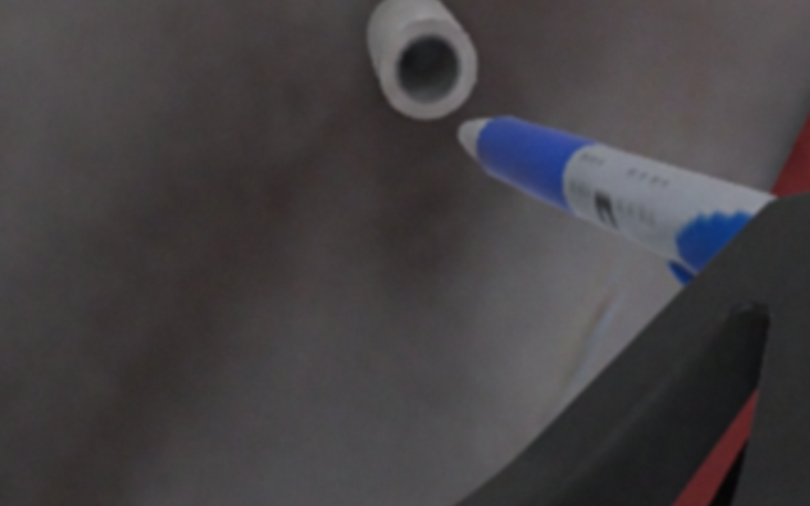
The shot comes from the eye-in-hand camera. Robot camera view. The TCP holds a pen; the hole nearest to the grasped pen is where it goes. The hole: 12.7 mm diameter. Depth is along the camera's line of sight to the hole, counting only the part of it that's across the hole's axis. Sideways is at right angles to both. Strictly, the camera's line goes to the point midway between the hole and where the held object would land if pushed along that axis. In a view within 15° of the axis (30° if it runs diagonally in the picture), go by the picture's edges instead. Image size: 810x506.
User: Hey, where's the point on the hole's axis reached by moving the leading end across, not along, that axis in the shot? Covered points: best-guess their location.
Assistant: (444, 98)
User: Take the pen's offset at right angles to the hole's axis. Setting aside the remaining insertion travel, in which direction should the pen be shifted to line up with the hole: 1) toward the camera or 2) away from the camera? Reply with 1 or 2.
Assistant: 1
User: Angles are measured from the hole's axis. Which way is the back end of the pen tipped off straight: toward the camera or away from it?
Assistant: The back end is tipped toward the camera.
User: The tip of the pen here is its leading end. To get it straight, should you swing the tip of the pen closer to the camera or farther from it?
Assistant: closer
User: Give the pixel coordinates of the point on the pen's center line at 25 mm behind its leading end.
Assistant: (510, 150)
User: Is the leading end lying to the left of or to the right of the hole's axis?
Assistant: right
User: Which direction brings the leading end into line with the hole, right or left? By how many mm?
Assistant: left, 0.9 mm
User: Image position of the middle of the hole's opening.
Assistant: (428, 68)
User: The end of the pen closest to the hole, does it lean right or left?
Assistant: It leans left.
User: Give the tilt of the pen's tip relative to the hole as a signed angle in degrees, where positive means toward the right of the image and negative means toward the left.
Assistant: -11°
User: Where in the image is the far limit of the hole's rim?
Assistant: (442, 94)
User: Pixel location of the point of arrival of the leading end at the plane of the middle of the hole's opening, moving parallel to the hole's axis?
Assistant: (449, 99)
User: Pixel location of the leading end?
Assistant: (468, 133)
